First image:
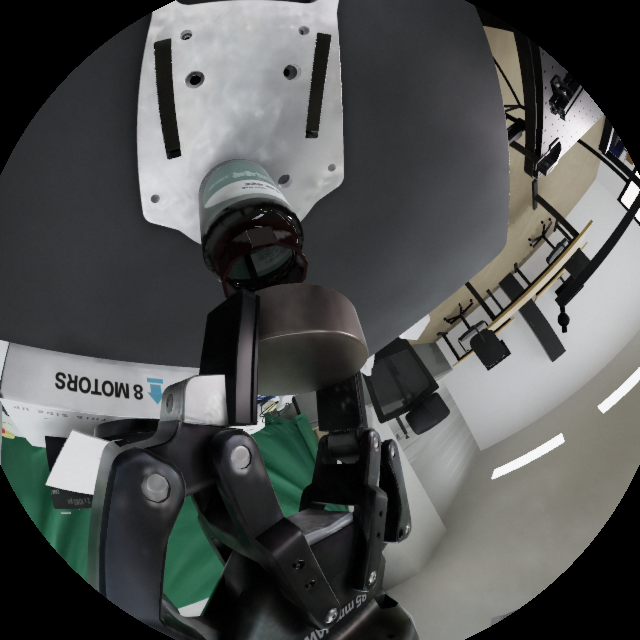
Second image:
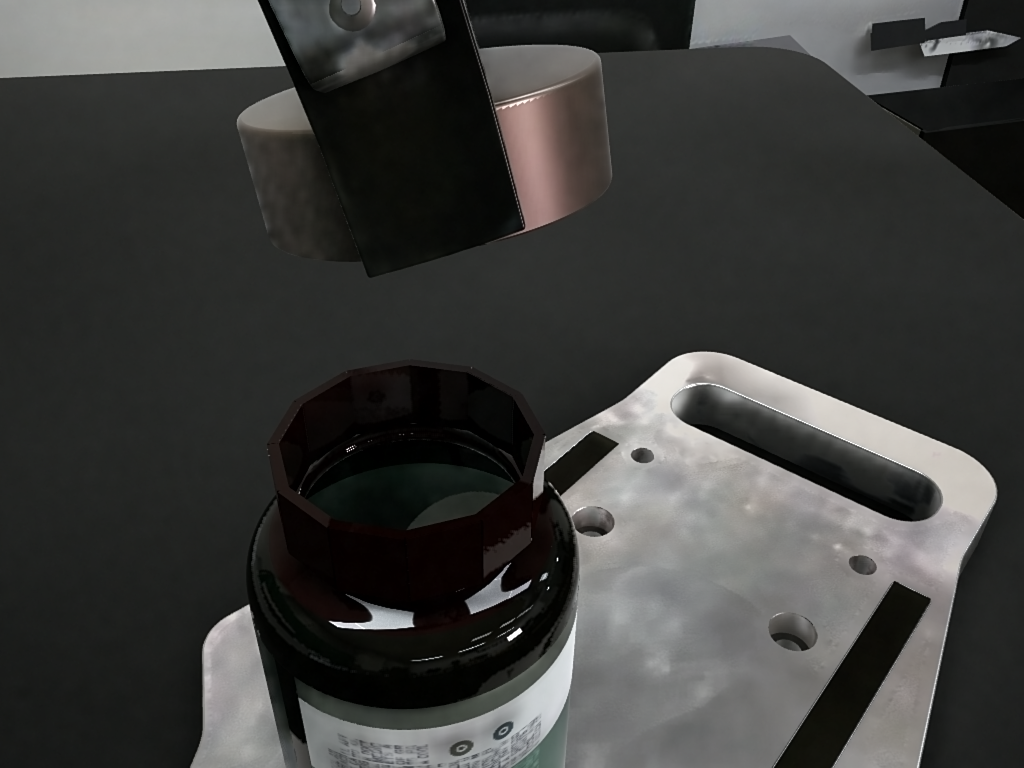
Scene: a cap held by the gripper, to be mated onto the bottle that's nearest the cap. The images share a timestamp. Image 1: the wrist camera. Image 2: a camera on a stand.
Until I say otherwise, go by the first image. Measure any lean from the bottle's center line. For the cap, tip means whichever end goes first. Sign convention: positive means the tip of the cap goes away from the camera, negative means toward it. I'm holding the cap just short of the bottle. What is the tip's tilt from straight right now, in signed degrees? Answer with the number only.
4

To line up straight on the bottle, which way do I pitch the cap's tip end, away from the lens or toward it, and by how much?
Toward the lens, 4°

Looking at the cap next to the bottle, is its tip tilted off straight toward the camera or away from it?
Its tip is tilted off away from the camera.

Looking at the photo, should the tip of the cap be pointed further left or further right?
It should be pointed further left.

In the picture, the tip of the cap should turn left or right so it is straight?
left

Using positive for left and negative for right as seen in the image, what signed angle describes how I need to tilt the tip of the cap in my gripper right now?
13°

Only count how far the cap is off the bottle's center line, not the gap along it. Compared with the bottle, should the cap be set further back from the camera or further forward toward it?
Further back

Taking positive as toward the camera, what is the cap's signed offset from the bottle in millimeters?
+12 mm
